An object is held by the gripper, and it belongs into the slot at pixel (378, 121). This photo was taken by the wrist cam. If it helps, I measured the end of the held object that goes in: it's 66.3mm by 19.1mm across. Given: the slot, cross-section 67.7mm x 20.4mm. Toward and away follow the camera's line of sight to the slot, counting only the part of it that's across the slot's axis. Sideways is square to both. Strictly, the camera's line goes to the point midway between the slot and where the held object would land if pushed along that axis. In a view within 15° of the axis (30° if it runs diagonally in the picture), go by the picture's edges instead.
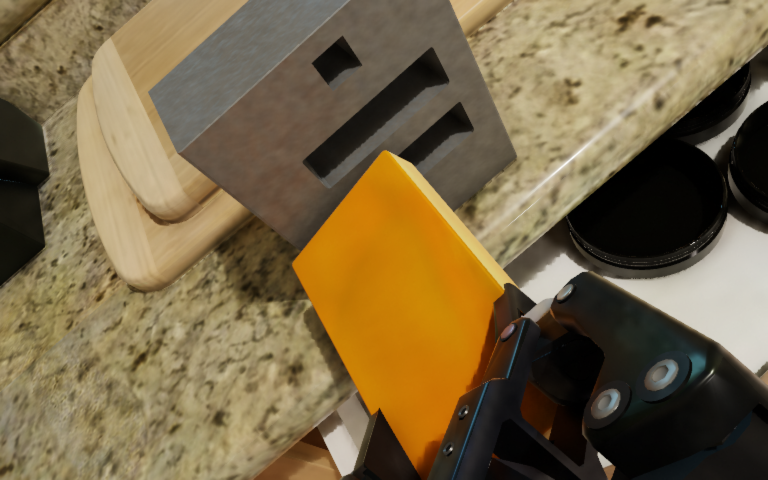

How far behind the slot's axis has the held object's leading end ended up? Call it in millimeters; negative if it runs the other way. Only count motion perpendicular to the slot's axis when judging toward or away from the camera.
20

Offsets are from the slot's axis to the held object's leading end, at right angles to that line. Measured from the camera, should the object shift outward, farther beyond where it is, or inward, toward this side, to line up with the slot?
Inward

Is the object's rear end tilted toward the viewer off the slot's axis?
No

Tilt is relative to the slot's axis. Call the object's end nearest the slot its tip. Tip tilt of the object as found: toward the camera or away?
As found, the tip is tilted 7° toward the camera.

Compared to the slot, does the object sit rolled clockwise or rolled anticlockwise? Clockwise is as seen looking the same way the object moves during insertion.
Anticlockwise

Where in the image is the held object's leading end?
(349, 213)

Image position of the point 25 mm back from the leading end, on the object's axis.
(377, 253)

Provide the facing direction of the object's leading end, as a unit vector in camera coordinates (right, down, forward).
[-0.49, -0.68, 0.55]

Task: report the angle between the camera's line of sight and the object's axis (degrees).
52

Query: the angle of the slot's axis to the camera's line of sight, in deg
40

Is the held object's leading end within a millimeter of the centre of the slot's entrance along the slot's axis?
No

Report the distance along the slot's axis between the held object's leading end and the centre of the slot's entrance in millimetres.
8 mm

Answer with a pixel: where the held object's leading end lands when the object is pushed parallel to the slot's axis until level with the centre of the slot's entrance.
(342, 203)

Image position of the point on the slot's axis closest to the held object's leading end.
(387, 129)
